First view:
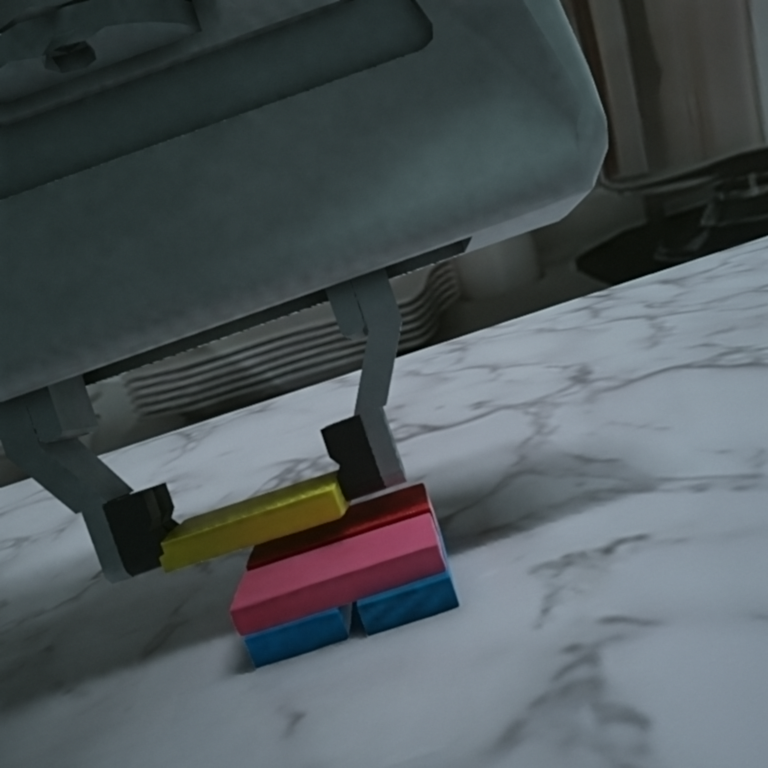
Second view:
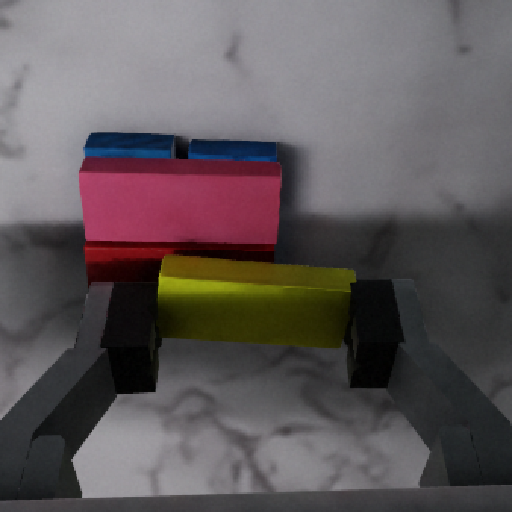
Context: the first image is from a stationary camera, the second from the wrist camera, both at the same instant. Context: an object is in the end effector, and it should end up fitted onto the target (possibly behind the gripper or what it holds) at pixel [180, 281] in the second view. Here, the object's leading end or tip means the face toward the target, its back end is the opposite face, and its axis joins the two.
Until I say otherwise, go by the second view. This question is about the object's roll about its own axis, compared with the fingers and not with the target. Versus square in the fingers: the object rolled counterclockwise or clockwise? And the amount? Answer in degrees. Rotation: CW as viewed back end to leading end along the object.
7° clockwise
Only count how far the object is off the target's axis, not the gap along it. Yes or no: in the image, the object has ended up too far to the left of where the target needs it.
No
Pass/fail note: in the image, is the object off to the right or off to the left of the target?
Off to the right
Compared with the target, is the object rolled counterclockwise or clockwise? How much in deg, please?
6° clockwise
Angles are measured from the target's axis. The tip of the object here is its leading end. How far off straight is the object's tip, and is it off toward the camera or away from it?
4°, toward the camera
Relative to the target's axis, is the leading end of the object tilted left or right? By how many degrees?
1° left
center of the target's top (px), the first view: [338, 521]
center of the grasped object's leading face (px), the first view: [263, 532]
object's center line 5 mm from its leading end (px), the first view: [256, 512]
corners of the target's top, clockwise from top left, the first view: [256, 535], [424, 480], [431, 505], [243, 566]
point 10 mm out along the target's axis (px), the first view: [324, 482]
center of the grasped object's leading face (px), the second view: [254, 290]
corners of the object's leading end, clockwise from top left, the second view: [162, 253], [355, 268], [337, 325], [156, 312]
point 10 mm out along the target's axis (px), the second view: [175, 315]
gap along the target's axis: 3.3 mm
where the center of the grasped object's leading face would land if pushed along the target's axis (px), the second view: [254, 280]
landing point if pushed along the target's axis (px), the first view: [268, 545]
